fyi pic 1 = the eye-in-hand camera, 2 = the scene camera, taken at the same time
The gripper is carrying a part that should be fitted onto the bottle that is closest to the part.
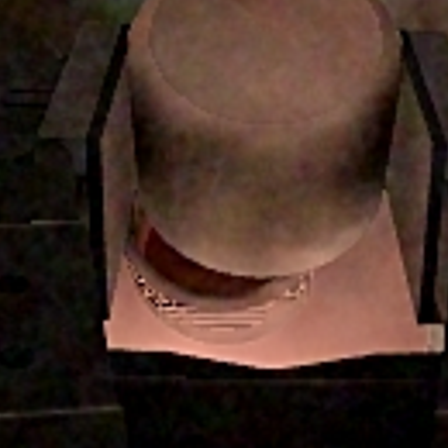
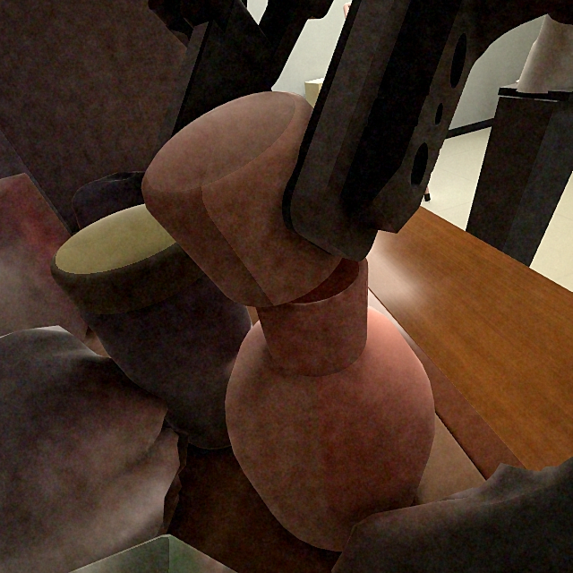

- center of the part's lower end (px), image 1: [260, 172]
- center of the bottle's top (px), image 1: [220, 206]
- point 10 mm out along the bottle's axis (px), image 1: [218, 182]
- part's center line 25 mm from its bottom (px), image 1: [265, 48]
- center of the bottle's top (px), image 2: [306, 267]
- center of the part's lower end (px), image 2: [277, 246]
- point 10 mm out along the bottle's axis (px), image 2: [301, 232]
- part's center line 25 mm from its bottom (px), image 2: [225, 151]
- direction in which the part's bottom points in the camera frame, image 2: [0.34, 0.57, 0.75]
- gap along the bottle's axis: 6.4 mm
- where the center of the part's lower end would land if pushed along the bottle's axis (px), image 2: [282, 267]
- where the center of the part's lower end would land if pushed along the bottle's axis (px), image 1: [260, 187]
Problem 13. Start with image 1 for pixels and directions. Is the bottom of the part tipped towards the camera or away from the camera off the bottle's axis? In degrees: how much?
towards, 16.8°
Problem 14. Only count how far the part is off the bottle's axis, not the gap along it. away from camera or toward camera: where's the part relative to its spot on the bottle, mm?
away from camera, 2.6 mm
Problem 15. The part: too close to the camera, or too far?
Too far
